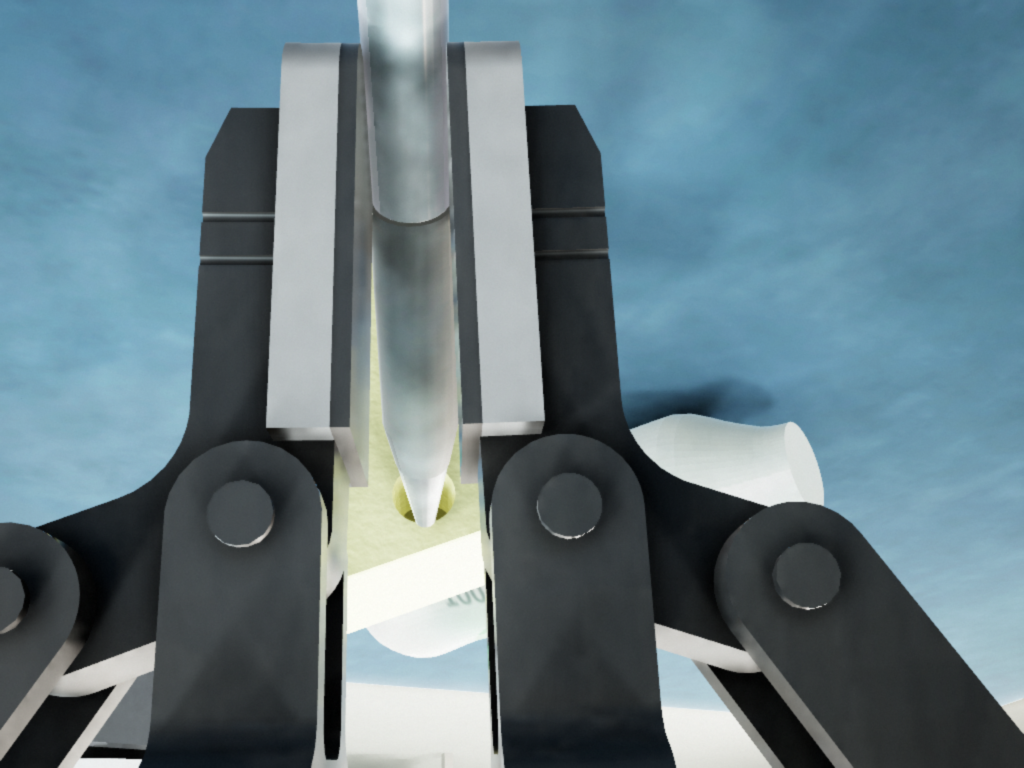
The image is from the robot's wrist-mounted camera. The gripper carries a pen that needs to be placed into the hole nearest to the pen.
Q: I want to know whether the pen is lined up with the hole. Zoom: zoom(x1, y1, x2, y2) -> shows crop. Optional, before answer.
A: zoom(260, 340, 560, 640)
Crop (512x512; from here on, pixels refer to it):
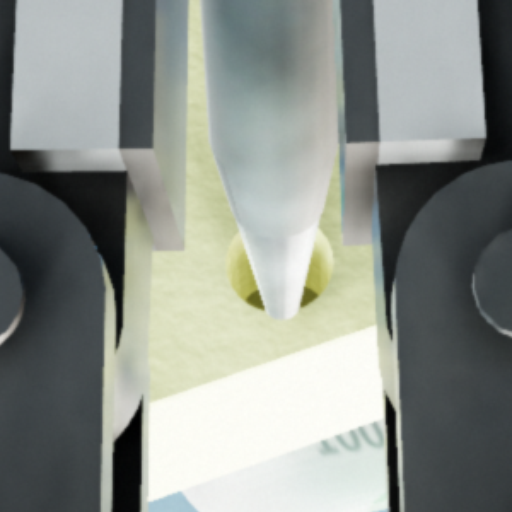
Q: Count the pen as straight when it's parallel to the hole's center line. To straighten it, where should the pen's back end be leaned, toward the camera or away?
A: It should be leaned toward the camera.
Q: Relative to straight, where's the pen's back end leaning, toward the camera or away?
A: It's leaning away from the camera.
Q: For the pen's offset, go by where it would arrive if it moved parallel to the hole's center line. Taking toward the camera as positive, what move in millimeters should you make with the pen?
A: -4.3 mm
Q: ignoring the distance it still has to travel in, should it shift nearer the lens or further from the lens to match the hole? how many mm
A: further from the lens, 4.3 mm
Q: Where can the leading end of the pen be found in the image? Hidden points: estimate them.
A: (282, 306)
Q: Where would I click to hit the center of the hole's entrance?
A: (279, 262)
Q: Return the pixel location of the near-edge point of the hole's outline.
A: (282, 312)
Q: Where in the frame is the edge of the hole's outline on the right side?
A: (333, 258)
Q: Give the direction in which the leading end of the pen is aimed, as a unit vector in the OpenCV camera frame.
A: [-0.03, 0.70, 0.72]
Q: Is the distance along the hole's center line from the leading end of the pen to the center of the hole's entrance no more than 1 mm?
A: Yes
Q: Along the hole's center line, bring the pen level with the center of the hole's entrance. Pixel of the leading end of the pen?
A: (282, 310)
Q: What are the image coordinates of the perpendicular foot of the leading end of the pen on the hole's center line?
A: (279, 258)
